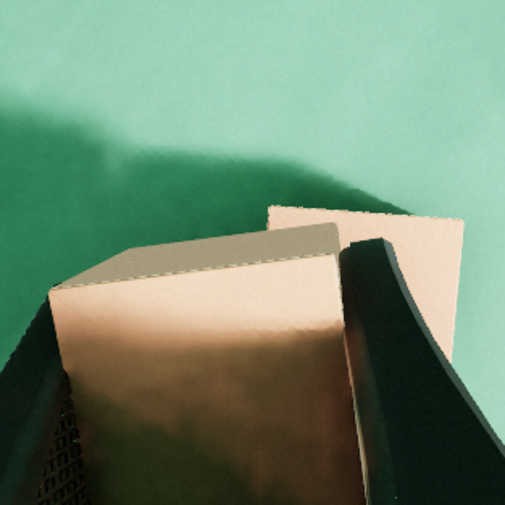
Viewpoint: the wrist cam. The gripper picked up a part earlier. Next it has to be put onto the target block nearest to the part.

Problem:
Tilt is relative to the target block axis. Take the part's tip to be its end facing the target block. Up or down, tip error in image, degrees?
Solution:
Up 6°

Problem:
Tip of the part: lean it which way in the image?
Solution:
Left

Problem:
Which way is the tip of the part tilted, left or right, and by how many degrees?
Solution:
Right, 4 degrees

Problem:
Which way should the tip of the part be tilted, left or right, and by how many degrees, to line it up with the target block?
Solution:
Left, 4 degrees

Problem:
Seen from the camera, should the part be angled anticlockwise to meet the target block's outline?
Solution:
No

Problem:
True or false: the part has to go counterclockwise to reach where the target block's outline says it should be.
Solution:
False.

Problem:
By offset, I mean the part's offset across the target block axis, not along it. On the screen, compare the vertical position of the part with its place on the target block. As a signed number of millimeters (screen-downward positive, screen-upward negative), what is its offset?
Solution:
+3 mm

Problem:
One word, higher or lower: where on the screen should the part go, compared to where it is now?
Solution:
higher

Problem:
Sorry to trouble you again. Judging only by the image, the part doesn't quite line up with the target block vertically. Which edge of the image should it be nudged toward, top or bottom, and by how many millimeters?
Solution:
Top, 3 mm

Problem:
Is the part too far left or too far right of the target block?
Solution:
left
